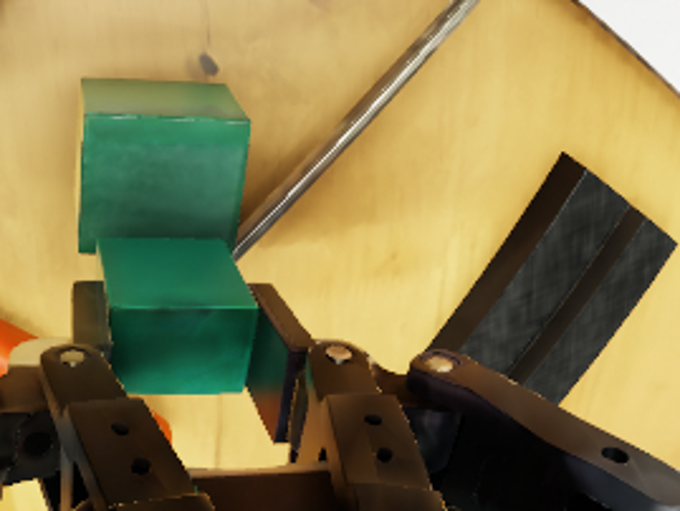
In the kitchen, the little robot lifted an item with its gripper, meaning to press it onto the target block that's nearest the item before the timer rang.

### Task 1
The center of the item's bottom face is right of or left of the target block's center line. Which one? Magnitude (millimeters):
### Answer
6.7 mm left

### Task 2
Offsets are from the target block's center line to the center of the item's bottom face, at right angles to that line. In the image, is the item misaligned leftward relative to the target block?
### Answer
Yes

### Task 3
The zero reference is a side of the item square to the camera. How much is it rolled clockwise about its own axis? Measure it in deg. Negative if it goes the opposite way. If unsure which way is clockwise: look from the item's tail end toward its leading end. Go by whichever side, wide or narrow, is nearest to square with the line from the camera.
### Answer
+15

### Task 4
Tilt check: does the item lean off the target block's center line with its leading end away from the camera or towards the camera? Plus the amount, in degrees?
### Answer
1° towards

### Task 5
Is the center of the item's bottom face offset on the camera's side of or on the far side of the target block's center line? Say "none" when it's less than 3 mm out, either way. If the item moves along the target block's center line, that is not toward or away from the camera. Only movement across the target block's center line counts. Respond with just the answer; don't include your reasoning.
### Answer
far side

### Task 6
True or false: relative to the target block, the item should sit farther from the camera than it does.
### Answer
False
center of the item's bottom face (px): (157, 278)
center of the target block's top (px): (163, 190)
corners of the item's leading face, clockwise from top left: (96, 236), (224, 238), (212, 316), (92, 315)
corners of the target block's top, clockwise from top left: (82, 112), (254, 119), (234, 260), (75, 256)
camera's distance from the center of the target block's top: 17.7 cm
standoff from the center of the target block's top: 0.4 mm
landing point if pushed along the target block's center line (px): (157, 277)
